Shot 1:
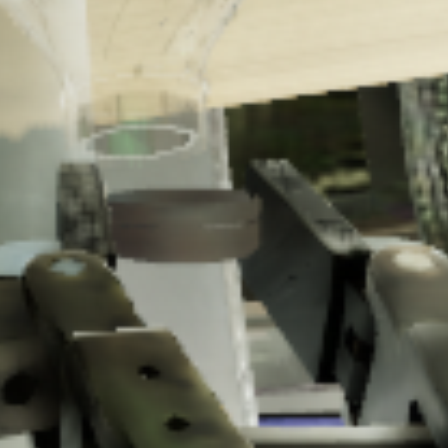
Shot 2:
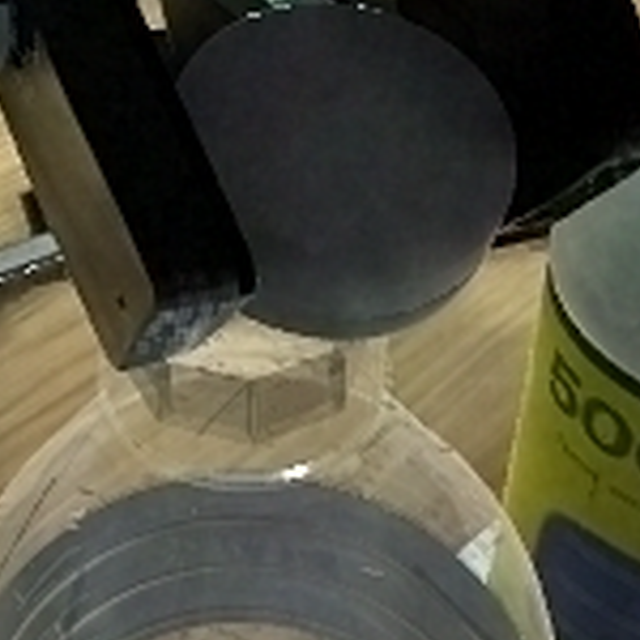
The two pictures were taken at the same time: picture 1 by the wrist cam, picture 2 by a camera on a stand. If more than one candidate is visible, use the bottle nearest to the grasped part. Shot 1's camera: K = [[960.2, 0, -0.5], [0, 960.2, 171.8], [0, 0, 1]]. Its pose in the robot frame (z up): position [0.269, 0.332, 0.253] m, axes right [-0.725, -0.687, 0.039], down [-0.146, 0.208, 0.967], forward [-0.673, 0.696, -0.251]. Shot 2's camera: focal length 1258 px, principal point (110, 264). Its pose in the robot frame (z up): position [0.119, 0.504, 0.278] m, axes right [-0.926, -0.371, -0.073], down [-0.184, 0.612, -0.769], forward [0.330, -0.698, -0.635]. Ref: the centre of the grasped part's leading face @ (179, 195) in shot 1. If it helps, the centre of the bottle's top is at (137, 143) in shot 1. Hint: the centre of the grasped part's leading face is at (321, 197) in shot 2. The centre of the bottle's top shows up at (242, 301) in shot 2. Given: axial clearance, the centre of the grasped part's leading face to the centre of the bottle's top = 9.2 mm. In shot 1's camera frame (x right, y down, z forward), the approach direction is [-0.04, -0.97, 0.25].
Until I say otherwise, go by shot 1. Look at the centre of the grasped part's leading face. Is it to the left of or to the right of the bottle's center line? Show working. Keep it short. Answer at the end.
Leading end at (179, 195), bottle at (137, 143)
Gap along the axis ≈ 9.2 mm
Pushed straight on, it lands at (174, 143)
Its miss has a component of 37.2 px to the right
Scale that way ≈ 5.94 px/mm
Offset = 37.2 / 5.94 = 6.3 mm
=> right
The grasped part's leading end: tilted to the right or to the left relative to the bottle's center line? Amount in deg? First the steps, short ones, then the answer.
Leading end at (179, 195)
10 mm back along its center line: (179, 254)
If it were straight, that would be at (184, 254)
The difference has a component of 4.2 px to the left
At about 6.05 px/mm, that's 4.2 / 6.05 = 0.7 mm
Its rear end leans asin(0.7 / 10) = 4° that way, so its leading end points to the right
=> right, 4°
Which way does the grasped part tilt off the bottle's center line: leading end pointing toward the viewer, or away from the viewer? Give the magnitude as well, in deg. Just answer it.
toward, 19°
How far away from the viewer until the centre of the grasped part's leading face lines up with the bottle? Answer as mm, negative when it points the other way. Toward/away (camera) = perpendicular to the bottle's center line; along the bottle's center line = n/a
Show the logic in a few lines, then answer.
Shot 1: leading end at (179, 195), bottle at (137, 143)
Shot 2: leading end at (321, 197), bottle at (242, 301)
Let g be the gap along the axis, d the offset away from shot 1's camera, and s the offset to the right in shot 1
s ≈ 6.3 mm
In shot 1 it looks 9.4 mm out along the axis: 0.96 g + 0.27 d - 0.01 s = 9.4
In shot 2 it looks 8.2 mm out along the axis: 0.75 g - 0.53 d + 0.39 s = 8.2
Solving: g = 9.2 mm, d = 2.2 mm
=> -2.2
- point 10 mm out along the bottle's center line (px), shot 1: (141, 200)
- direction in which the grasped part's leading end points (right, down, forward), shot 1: [-0.03, -1.00, -0.08]
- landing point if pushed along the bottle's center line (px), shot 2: (317, 285)
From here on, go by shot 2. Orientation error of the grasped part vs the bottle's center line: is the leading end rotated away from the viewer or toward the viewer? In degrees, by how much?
away, 18°
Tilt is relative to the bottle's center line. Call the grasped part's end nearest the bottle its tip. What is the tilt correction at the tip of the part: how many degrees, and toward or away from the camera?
18° toward the camera
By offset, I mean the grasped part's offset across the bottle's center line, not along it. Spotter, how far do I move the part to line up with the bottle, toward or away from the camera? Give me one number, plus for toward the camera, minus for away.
+2.2 mm
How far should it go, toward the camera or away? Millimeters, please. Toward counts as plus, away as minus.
+2.2 mm
